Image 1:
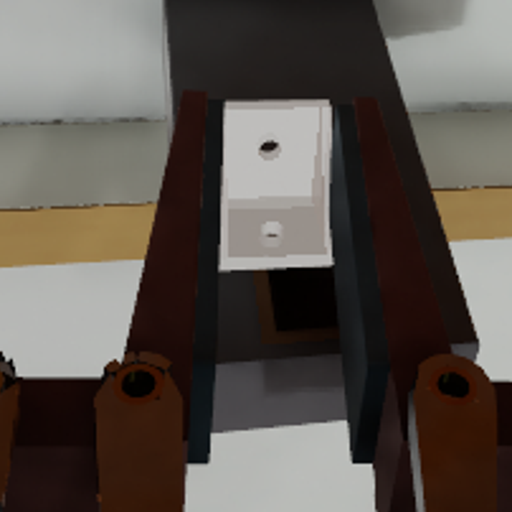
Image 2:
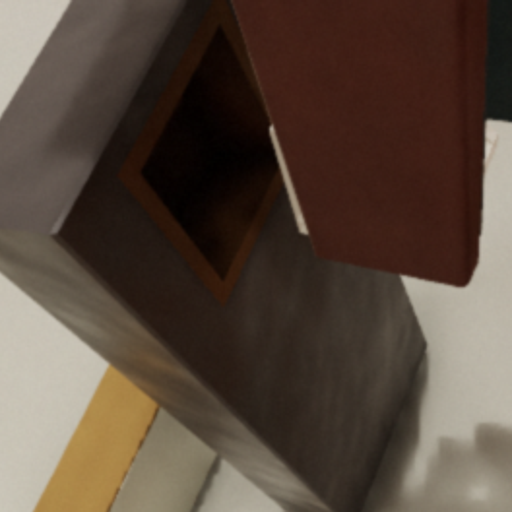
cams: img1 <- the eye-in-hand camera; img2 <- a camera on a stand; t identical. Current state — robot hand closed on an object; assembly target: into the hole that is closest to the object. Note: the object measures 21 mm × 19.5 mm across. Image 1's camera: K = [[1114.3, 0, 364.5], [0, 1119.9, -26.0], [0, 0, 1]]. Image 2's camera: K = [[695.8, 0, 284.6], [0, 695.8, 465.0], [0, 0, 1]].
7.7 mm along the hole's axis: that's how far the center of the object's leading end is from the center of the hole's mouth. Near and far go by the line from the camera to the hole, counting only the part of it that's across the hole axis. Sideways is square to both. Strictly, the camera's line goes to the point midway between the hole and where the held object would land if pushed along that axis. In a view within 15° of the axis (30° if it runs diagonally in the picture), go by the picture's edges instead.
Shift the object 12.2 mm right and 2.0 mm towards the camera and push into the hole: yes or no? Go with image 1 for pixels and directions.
No. Tilt the object's tail end 11 degrees towards the camera, pivoting on its leading end. Then make that move, and push it straight in.

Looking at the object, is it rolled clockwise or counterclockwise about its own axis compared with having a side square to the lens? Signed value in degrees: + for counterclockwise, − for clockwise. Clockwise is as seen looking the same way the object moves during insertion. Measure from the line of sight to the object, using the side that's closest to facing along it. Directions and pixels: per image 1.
10
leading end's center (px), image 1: (269, 232)
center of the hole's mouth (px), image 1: (330, 278)
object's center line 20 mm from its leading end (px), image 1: (278, 140)
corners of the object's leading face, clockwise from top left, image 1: (207, 201), (317, 198), (335, 265), (216, 271)
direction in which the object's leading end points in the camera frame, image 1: [-0.11, 0.90, 0.42]
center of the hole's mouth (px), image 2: (221, 161)
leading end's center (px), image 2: (317, 124)
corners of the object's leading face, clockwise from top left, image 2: (336, 1), (355, 120), (300, 232), (268, 130)
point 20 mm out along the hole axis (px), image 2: (356, 167)
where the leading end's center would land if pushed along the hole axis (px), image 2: (270, 124)
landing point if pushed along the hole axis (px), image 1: (266, 260)

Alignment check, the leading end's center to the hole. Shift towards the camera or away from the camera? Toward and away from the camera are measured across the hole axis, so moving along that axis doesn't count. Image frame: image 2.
towards

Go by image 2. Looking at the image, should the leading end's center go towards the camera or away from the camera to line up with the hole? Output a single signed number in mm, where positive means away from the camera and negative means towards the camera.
-11.4

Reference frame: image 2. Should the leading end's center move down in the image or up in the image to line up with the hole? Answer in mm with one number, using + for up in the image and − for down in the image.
-4.8

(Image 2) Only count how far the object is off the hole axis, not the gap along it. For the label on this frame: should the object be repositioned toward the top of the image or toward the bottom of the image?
Bottom
